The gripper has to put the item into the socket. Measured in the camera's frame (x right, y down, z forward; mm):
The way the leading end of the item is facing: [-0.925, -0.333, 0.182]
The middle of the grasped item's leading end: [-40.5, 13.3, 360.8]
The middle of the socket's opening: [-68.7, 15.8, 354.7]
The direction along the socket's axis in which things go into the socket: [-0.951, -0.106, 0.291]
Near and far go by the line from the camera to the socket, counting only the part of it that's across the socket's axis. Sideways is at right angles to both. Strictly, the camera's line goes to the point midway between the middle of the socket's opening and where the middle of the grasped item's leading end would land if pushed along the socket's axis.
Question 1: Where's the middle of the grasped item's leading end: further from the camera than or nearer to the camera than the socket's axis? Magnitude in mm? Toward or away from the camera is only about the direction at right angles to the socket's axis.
Further, 13 mm
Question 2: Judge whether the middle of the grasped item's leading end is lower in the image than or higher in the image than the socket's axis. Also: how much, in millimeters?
Higher, 6 mm
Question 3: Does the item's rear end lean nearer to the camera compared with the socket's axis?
No
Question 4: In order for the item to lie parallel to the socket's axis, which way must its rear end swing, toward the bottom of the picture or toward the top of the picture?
Up
